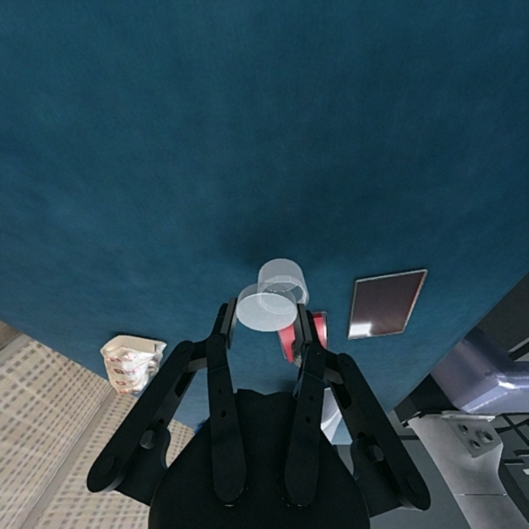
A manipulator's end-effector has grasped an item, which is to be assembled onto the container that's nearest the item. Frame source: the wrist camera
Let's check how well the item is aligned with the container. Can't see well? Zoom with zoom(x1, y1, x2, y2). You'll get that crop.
zoom(190, 240, 340, 390)
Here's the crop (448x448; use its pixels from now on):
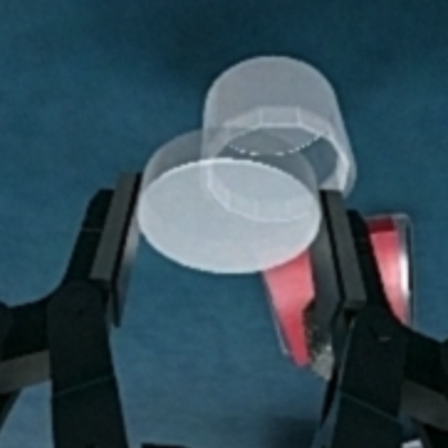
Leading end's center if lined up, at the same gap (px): (279, 198)

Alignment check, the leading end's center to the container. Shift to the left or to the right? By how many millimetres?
15.6 mm right

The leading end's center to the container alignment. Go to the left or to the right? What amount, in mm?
15.6 mm right
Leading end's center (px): (229, 190)

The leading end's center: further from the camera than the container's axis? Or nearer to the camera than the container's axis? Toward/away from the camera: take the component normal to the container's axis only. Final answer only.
Nearer
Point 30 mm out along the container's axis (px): (285, 255)
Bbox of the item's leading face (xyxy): [143, 126, 316, 242]
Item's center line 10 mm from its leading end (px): (228, 216)

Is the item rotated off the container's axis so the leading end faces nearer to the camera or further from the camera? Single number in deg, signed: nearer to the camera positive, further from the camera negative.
1
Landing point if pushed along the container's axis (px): (229, 168)
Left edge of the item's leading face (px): (144, 192)
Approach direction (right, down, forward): [0.01, -0.57, 0.82]
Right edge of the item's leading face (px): (316, 188)
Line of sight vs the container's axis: 47°
